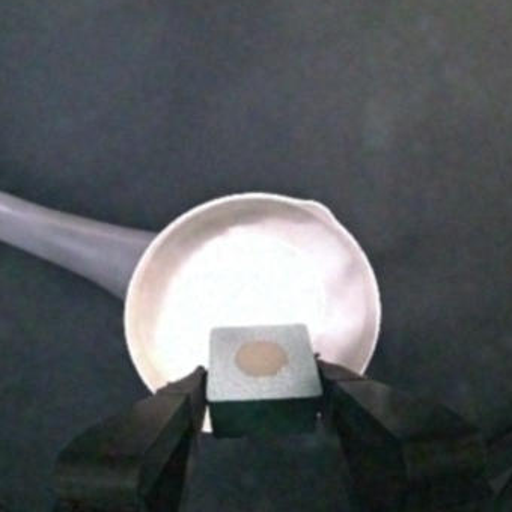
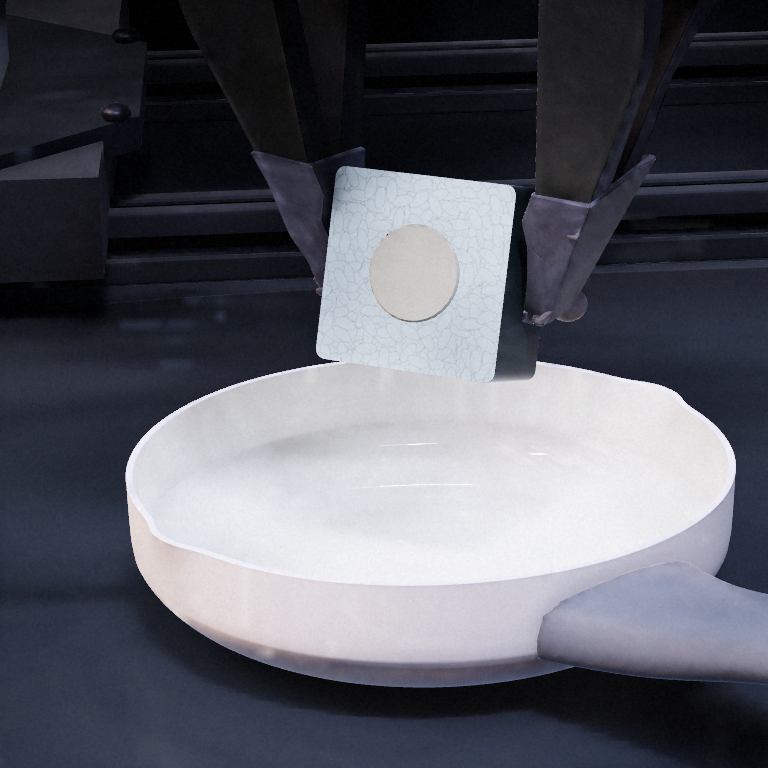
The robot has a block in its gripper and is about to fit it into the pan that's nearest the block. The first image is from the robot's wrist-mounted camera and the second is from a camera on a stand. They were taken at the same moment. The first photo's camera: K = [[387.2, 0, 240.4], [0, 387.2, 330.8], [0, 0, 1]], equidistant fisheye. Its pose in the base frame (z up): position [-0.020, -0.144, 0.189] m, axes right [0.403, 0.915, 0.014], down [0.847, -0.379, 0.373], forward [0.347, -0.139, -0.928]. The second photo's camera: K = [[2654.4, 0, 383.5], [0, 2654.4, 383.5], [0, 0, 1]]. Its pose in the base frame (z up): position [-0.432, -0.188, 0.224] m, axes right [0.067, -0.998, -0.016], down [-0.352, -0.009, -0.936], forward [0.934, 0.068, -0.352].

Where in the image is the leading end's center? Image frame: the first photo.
[258, 345]
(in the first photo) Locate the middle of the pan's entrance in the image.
[256, 329]
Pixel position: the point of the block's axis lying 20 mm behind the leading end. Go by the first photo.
[261, 382]
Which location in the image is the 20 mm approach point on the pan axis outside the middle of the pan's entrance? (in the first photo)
[259, 347]
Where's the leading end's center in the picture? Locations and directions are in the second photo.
[425, 369]
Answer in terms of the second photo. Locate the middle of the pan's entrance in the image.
[425, 458]
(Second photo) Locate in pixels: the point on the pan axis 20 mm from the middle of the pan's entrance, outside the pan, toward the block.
[424, 361]
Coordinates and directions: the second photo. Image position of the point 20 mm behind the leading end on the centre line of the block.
[437, 265]
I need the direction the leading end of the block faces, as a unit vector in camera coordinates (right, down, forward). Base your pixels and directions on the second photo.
[-0.12, 0.99, 0.08]
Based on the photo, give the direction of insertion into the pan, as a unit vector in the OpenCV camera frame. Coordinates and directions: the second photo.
[0.02, 0.94, 0.35]
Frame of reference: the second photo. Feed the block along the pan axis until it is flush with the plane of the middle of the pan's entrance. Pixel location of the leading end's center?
[426, 459]
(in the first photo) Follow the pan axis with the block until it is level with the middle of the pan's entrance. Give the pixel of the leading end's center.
[256, 328]
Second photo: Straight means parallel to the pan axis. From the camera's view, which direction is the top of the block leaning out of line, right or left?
Right
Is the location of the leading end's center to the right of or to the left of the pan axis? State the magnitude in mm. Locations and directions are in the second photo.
0.0 mm
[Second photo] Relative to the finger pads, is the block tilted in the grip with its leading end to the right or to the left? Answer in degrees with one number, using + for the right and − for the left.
0
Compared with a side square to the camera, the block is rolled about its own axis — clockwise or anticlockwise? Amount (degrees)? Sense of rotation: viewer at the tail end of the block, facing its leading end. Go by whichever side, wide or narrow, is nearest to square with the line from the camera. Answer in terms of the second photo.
clockwise, 23°
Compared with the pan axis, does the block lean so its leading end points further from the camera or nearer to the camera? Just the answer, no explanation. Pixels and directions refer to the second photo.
nearer
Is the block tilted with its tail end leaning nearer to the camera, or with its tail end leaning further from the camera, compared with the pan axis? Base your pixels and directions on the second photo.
further
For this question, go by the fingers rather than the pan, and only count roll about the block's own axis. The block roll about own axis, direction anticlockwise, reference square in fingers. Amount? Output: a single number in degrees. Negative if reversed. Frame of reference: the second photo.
-1
